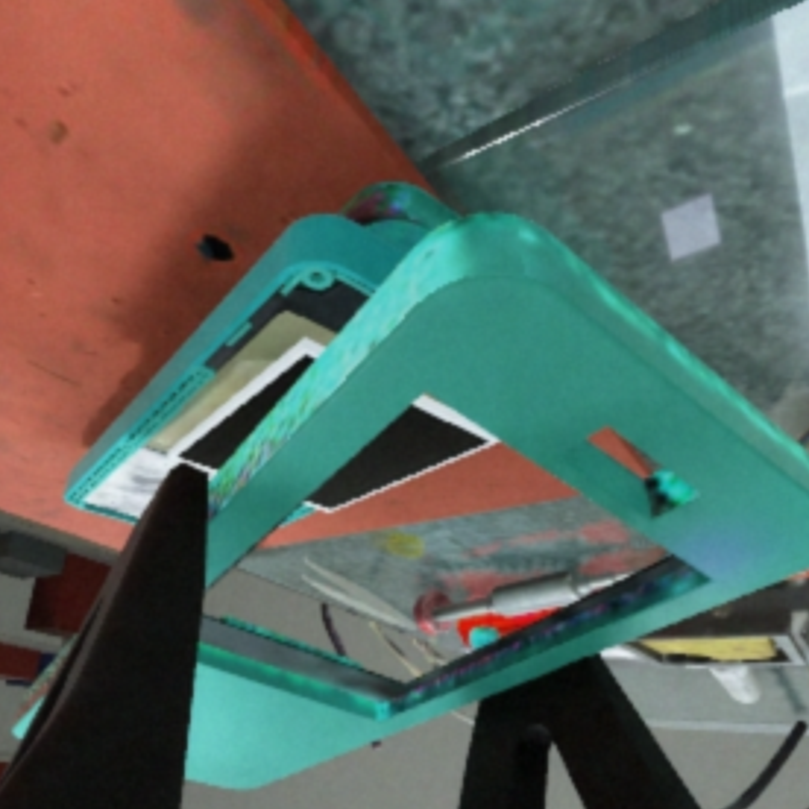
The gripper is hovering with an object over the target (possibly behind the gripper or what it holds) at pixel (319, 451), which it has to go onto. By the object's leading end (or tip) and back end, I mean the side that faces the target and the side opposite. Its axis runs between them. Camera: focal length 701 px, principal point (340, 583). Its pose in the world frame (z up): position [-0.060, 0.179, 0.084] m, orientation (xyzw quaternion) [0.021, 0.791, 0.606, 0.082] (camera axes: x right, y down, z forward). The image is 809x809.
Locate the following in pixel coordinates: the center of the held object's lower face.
(288, 622)
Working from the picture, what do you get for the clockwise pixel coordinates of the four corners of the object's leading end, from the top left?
(416, 209), (790, 492), (248, 752), (18, 692)
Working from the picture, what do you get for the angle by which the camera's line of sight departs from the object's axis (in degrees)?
62°
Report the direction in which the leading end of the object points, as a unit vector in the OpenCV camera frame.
[0.06, -0.85, 0.52]
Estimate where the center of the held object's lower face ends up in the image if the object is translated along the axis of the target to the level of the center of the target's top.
(317, 399)
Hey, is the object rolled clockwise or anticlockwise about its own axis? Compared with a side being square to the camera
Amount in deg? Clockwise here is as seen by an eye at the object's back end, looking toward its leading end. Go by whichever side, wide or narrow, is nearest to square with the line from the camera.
clockwise, 28°
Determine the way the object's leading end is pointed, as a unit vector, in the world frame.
[0.08, 0.28, -0.96]
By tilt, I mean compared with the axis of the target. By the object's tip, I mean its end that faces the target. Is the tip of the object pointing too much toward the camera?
No
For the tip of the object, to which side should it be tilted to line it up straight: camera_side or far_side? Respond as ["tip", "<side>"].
["tip", "camera_side"]
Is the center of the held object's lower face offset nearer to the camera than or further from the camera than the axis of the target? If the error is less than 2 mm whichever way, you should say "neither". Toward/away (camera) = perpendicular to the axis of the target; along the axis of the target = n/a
nearer
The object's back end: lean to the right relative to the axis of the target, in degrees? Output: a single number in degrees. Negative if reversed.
1
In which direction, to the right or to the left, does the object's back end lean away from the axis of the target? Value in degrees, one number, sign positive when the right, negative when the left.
1
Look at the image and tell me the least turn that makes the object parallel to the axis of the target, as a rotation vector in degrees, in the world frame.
[-16, 5, 0]
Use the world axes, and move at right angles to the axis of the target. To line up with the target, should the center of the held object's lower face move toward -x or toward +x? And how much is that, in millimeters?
+x, 2.8 mm
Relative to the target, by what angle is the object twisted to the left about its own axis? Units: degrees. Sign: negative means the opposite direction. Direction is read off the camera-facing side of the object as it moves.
1
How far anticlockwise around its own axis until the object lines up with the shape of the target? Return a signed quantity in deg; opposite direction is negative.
-1
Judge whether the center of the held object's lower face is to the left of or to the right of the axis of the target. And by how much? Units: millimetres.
left, 1.5 mm
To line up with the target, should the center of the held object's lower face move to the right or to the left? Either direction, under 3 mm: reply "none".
none
